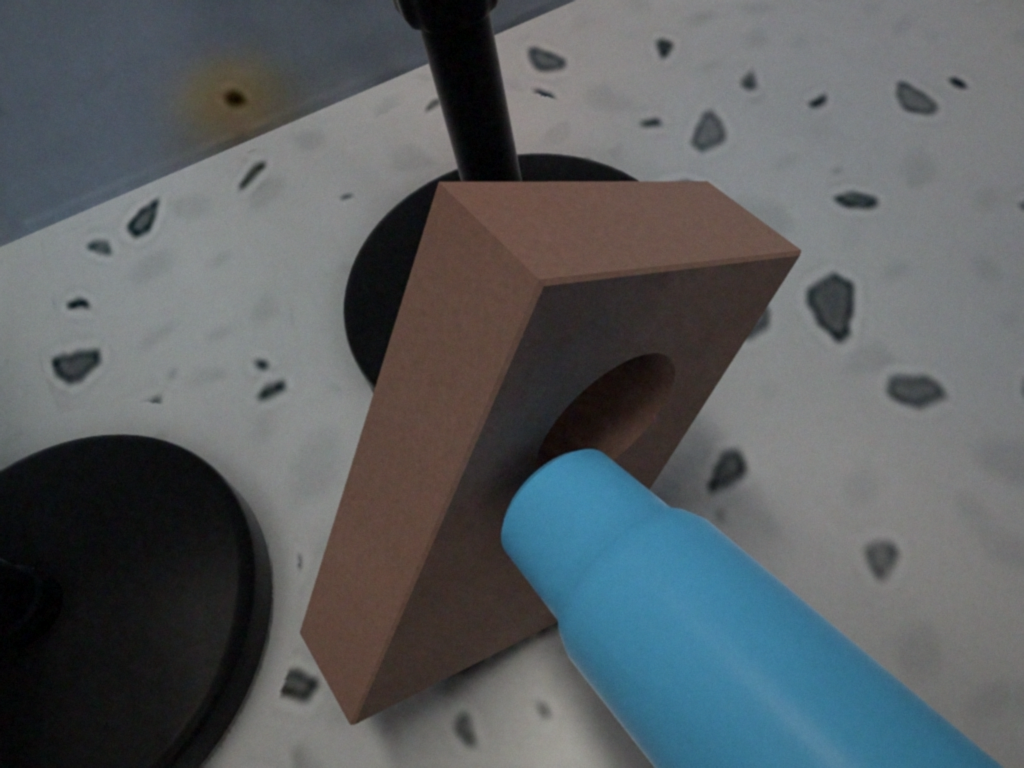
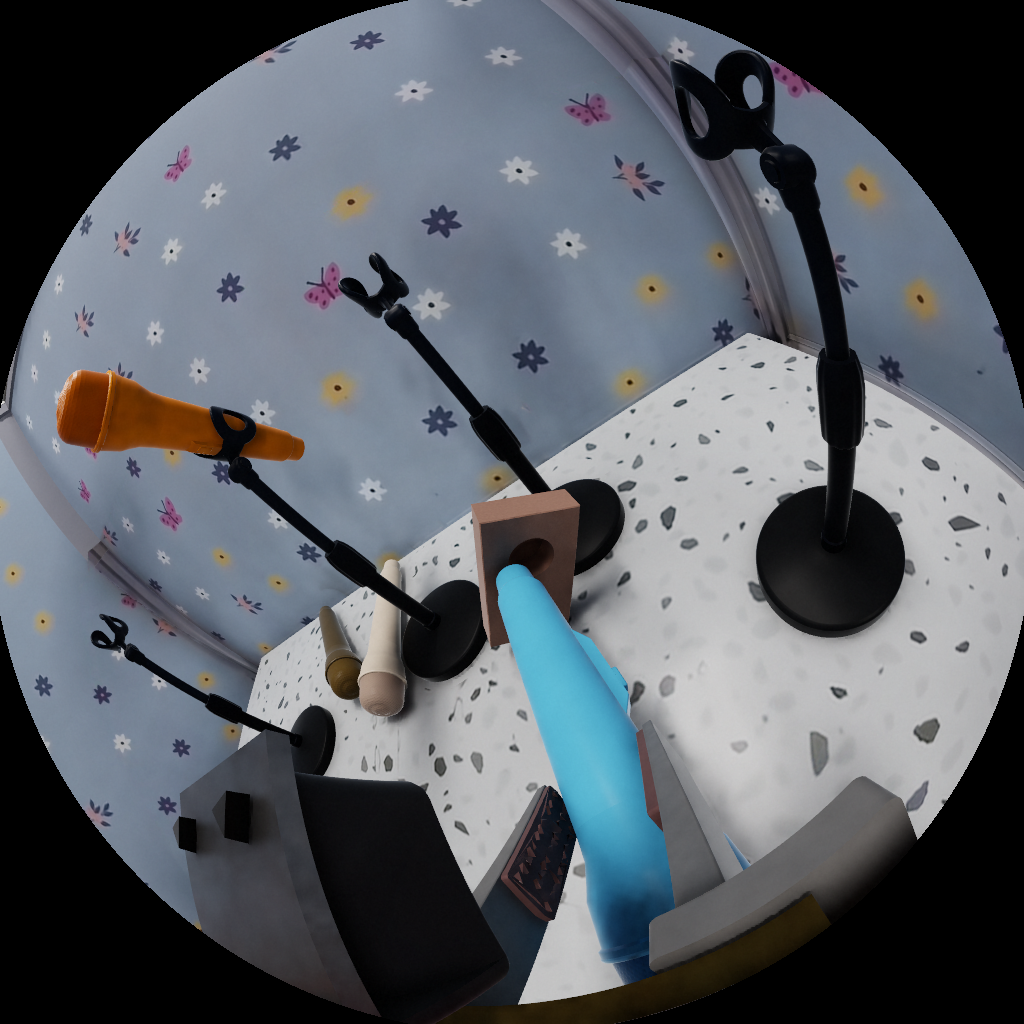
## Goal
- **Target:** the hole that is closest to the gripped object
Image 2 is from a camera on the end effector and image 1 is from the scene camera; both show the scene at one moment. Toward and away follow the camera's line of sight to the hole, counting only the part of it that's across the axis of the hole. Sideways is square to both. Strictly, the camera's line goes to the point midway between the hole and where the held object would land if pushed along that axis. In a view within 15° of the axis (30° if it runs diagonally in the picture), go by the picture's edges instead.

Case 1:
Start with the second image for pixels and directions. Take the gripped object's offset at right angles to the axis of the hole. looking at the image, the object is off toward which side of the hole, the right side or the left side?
the left side
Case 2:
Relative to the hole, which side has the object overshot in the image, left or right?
Left
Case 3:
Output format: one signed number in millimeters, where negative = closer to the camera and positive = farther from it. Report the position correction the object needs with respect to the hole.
-2.5
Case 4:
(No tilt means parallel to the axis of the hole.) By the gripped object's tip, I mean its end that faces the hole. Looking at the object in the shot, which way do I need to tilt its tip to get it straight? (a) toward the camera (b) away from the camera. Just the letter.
a
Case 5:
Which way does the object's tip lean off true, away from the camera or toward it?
Away
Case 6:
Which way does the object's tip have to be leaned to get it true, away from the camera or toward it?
Toward
